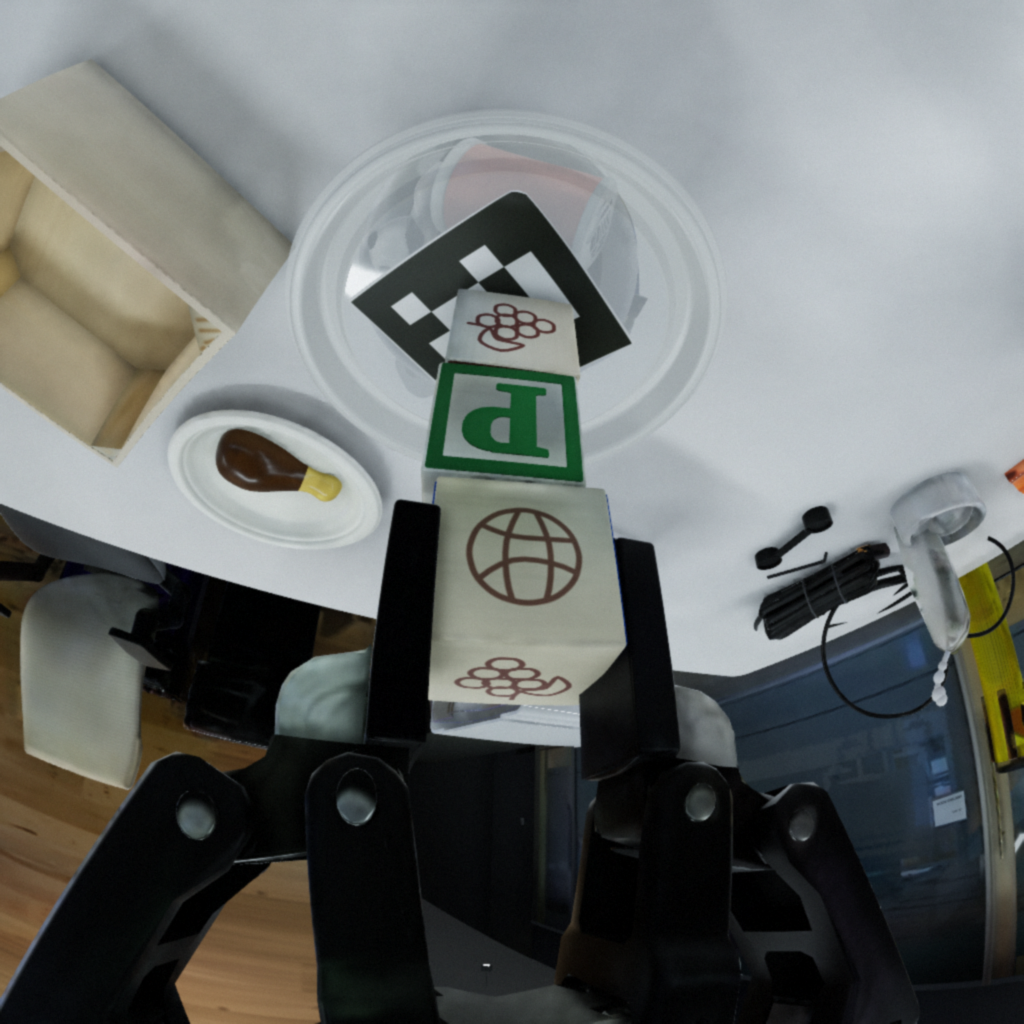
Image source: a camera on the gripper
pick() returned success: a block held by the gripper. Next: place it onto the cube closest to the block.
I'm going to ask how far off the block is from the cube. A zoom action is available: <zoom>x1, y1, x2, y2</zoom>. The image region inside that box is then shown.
<zoom>390, 400, 730, 740</zoom>
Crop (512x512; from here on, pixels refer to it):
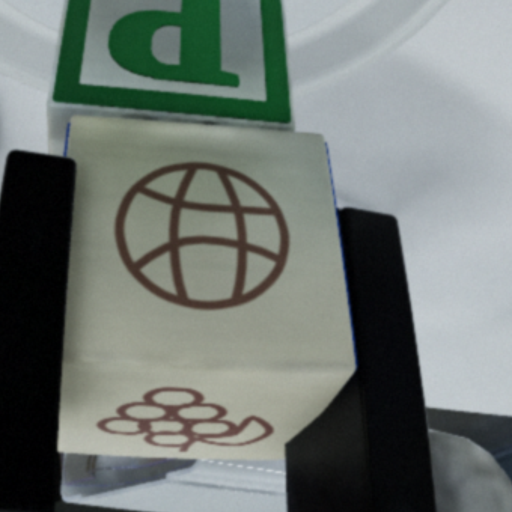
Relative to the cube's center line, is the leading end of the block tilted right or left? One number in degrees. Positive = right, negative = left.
-1.1
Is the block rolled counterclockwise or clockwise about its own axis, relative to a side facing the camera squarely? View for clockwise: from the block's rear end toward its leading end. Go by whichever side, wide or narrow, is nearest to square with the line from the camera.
Clockwise
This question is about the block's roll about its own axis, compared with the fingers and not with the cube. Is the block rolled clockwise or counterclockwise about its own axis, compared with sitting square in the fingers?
Counterclockwise
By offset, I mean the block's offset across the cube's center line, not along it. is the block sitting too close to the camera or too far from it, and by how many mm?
too close to the camera, 1.8 mm
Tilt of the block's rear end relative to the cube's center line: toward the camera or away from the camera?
Toward
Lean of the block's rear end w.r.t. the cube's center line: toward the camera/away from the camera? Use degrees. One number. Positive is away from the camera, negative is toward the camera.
-5.0
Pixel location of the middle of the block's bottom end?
[185, 198]
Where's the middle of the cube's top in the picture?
[160, 183]
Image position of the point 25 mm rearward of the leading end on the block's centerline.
[185, 383]
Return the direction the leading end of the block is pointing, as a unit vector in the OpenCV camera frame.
[0.00, -0.78, 0.62]
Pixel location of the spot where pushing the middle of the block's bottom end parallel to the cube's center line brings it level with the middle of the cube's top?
[185, 176]
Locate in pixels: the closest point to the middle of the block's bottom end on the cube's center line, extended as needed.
[159, 205]
